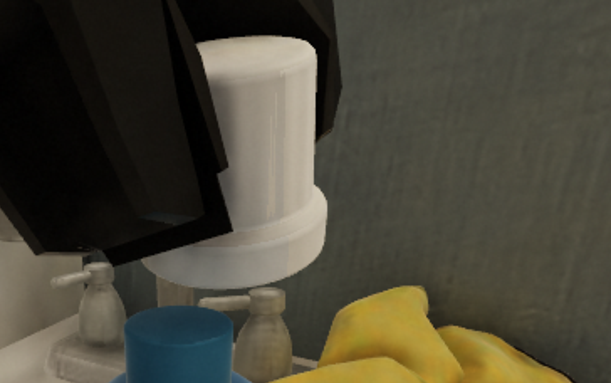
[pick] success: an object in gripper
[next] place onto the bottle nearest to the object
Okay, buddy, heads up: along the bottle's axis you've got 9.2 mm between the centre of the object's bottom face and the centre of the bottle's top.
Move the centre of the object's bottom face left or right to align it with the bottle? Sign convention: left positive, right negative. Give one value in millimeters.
6.9
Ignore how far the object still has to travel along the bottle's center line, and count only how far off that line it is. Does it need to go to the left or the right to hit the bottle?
left
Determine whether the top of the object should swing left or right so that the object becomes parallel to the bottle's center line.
Right
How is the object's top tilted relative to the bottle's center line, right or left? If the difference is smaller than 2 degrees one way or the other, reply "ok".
Left
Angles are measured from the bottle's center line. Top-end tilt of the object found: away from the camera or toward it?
The top end is tilted 13° toward the camera.
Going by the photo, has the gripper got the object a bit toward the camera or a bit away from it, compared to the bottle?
A bit away from the camera, 6.3 mm.
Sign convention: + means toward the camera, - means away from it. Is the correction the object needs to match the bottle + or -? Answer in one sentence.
The correction is +.
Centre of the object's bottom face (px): [228, 244]
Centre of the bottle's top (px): [178, 322]
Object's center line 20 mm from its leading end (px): [226, 87]
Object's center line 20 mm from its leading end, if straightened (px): [234, 82]
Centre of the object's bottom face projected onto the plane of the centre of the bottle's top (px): [226, 307]
